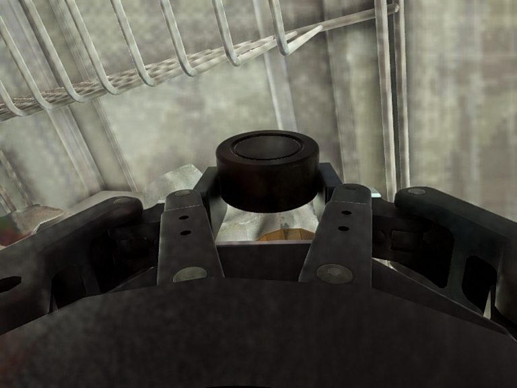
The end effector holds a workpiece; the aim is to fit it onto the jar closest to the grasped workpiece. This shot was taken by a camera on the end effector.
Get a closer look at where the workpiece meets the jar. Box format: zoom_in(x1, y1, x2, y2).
zoom_in(200, 140, 390, 330)
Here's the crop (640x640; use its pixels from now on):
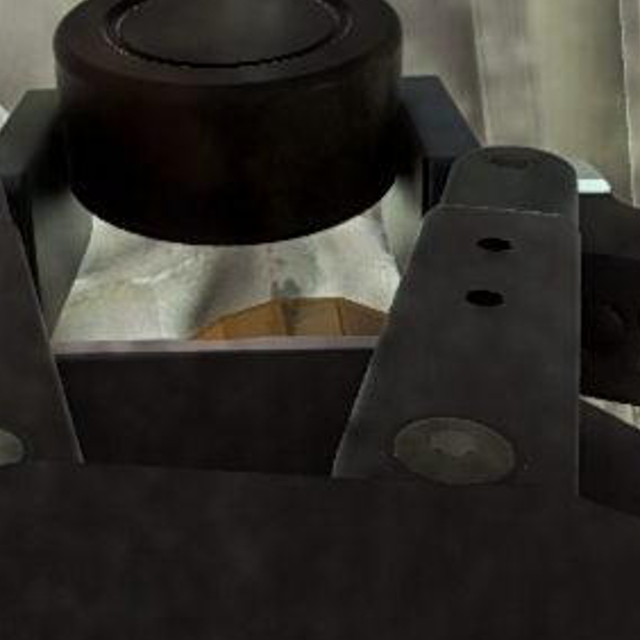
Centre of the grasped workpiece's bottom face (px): x=232, y=158
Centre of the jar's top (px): x=281, y=368
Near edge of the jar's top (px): x=300, y=452
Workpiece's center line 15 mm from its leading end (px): x=229, y=52
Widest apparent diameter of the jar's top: 264 px
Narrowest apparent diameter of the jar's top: 153 px
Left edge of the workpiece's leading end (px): x=63, y=170
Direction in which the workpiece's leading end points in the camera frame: [0.04, 0.88, 0.48]
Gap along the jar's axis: 34.3 mm
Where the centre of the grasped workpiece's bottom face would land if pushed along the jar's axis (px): x=281, y=368
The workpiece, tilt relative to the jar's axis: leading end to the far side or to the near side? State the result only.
Far side
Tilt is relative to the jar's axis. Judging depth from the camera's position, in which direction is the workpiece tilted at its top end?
Toward the camera's position
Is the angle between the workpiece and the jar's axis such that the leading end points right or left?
Left
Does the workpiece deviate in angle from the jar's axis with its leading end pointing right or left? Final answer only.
Left
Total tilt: 10.7°
